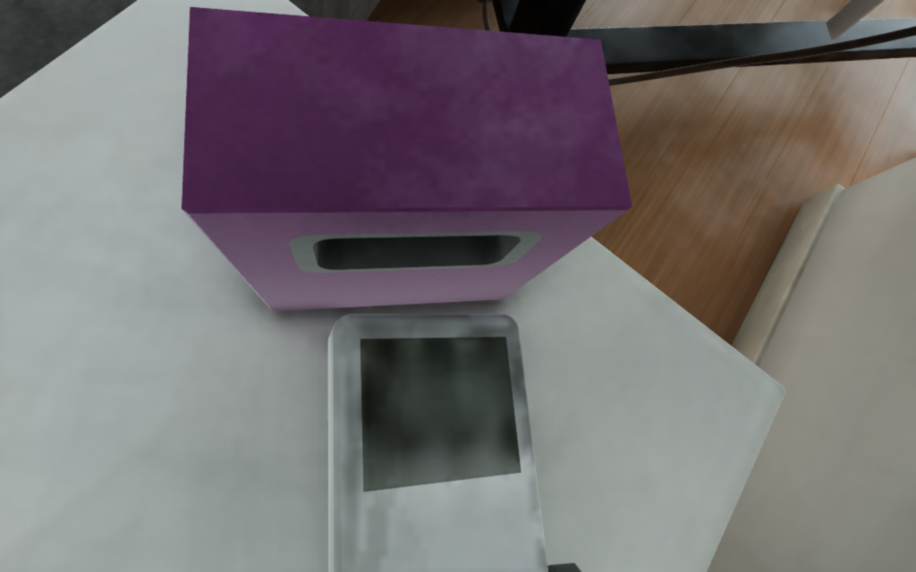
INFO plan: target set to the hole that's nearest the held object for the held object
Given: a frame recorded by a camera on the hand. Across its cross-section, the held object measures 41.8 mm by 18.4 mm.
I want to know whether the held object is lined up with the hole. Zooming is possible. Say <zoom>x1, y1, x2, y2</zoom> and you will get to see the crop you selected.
<zoom>220, 122, 670, 572</zoom>
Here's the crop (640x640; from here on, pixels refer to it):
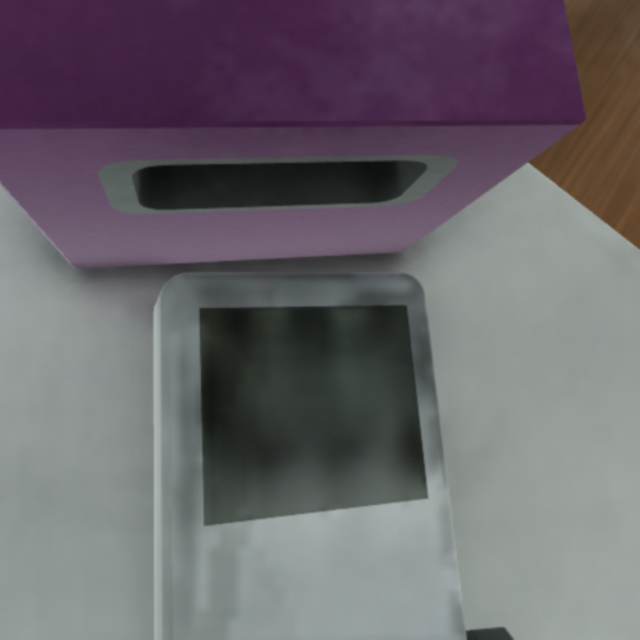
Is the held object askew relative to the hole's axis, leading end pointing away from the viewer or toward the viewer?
away
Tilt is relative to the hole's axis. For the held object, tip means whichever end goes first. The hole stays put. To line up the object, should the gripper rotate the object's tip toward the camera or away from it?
Rotate the tip 4° toward the camera.
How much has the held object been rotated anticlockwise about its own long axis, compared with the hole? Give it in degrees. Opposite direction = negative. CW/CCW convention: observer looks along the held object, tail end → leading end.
-8
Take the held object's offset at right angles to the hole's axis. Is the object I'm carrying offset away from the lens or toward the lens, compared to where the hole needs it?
It's offset toward the lens.
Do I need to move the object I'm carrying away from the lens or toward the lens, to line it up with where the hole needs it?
I need to move it away from the lens.
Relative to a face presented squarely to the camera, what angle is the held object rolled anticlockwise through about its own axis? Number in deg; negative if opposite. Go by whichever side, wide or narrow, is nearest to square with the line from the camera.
-16
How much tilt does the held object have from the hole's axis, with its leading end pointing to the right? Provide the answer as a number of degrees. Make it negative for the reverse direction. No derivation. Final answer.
+1
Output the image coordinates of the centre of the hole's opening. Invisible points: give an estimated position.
(280, 186)
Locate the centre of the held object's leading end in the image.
(289, 281)
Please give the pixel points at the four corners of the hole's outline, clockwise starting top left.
(128, 165), (436, 159), (394, 202), (140, 210)
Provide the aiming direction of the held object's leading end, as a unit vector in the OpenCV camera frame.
[-0.08, -0.95, 0.29]
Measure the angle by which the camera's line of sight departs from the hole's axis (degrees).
73°
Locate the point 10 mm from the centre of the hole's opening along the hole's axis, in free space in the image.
(285, 244)
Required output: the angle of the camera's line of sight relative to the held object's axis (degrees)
77°
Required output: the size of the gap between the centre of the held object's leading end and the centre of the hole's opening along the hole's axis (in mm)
16.6 mm
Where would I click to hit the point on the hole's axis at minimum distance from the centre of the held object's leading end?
(288, 283)
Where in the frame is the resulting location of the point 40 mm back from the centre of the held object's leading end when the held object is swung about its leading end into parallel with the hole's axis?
(310, 547)
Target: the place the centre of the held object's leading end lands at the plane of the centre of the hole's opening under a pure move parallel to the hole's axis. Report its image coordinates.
(282, 183)
